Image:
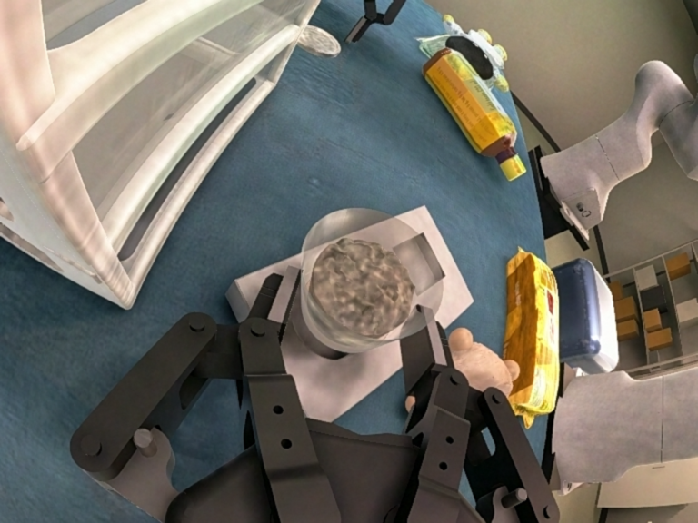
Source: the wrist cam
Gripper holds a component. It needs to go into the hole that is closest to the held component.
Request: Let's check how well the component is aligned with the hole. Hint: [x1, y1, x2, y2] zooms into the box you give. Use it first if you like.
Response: [240, 200, 440, 400]
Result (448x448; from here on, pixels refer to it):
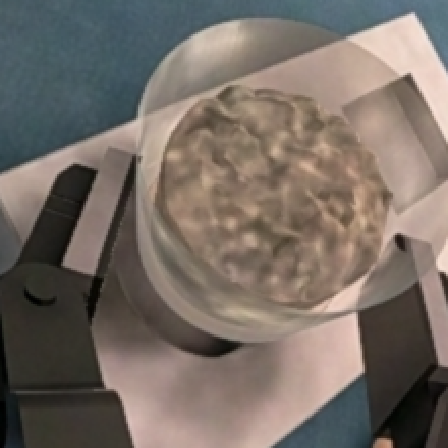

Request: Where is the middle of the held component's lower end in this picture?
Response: [242, 241]

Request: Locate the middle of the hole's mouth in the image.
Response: [214, 250]

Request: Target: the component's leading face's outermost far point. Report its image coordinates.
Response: [325, 204]

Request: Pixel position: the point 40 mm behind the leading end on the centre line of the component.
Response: [306, 149]

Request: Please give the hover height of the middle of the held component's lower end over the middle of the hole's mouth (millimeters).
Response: 12.9 mm

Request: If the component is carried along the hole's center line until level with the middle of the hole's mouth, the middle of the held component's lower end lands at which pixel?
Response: [215, 251]

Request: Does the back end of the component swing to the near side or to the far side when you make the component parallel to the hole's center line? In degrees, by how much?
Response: Far side, 8°

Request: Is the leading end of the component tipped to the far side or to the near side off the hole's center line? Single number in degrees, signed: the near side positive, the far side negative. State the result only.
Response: -8

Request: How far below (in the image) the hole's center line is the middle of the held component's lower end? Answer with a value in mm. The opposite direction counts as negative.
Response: 0.3

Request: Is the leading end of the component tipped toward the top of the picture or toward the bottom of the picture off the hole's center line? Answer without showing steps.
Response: Down

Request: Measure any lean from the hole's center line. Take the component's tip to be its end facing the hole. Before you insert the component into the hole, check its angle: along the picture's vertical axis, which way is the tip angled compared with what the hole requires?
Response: Down
